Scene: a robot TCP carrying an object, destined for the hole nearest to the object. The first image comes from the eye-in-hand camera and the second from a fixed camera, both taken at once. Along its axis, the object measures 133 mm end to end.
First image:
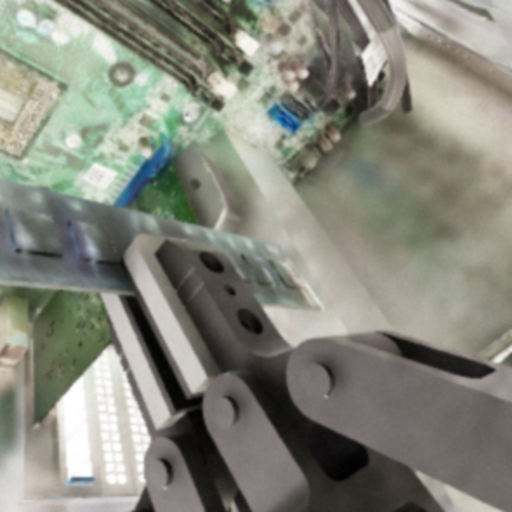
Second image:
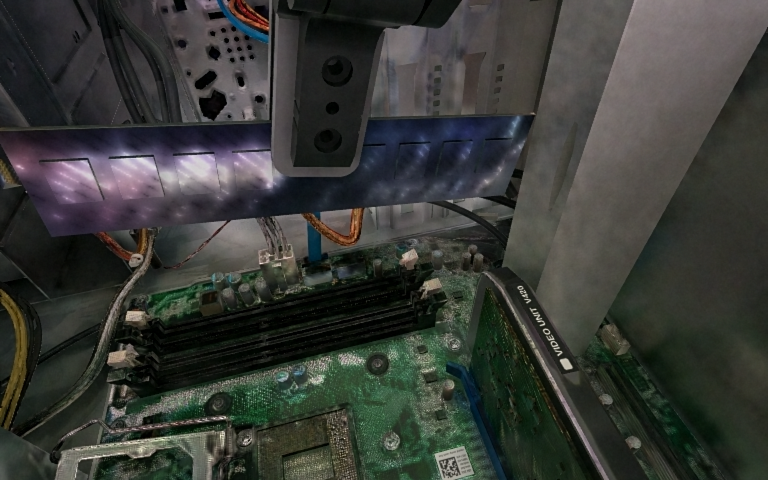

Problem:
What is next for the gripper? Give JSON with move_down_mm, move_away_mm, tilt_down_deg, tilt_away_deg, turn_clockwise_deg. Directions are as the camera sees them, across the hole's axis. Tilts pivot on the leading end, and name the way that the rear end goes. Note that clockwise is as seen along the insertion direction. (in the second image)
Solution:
{"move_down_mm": 6.7, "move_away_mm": -15.4, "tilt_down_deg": 6, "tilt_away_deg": 9, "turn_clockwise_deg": 0}
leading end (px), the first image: [299, 276]
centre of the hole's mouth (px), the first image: [284, 318]
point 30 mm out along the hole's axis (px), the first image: [223, 299]
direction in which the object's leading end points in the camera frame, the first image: [0.68, 0.19, 0.71]
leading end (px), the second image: [517, 156]
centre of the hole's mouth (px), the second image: [561, 170]
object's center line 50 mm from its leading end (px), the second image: [369, 165]
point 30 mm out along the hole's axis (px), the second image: [464, 189]
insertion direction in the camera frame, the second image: [0.97, -0.20, 0.14]
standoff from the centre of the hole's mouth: 5.0 mm
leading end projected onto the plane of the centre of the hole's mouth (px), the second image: [532, 153]
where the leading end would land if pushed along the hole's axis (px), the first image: [308, 280]

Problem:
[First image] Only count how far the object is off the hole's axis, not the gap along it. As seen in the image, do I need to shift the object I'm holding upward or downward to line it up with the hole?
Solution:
downward

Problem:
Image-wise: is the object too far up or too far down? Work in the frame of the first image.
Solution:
Too far up

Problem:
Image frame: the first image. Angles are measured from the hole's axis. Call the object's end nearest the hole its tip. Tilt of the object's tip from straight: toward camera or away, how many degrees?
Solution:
Away, 6.7°
